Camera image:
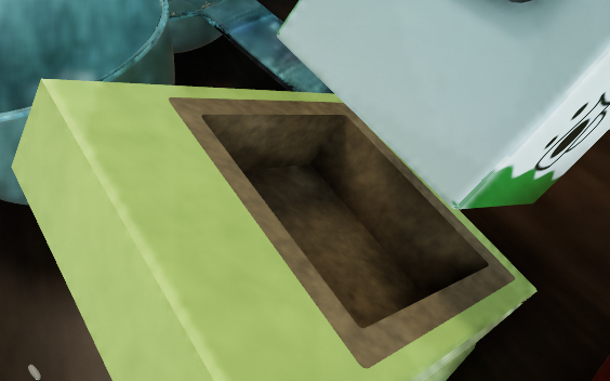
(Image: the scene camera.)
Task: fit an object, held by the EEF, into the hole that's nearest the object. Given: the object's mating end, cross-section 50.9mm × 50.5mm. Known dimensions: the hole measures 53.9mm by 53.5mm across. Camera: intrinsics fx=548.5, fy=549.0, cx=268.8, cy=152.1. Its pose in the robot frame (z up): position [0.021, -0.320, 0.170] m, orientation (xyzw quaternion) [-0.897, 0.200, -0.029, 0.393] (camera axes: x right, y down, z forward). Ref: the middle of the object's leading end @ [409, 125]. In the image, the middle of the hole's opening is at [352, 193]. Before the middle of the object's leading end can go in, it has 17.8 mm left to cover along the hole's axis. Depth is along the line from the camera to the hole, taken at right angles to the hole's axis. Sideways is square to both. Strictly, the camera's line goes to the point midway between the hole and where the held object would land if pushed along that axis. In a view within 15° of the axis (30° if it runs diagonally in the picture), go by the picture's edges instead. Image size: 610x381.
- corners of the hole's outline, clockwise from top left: [198, 114], [346, 114], [490, 265], [361, 329]
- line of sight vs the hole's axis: 62 deg
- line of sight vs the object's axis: 79 deg
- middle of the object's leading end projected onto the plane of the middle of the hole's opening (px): [363, 183]

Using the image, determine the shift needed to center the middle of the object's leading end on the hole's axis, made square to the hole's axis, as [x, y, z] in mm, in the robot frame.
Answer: [-5.3, -4.2, 3.4]

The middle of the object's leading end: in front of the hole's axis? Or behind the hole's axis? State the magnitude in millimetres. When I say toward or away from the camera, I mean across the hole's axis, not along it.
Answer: behind, 8 mm

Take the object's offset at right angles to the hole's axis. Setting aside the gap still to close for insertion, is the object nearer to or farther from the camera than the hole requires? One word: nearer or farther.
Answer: farther

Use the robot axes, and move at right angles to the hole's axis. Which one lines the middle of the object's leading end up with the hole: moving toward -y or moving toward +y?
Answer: -y

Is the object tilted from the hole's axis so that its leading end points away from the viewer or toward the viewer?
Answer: toward

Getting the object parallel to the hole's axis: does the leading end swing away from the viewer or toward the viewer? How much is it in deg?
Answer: away, 8 deg

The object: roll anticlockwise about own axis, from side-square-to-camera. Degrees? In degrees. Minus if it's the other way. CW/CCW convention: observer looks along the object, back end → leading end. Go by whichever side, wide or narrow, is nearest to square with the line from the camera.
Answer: -22

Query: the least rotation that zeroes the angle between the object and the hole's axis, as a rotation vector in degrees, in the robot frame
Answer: [3, -7, -3]

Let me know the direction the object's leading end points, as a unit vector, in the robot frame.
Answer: [-0.67, 0.01, -0.74]

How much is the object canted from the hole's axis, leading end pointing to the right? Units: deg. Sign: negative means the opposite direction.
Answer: -1
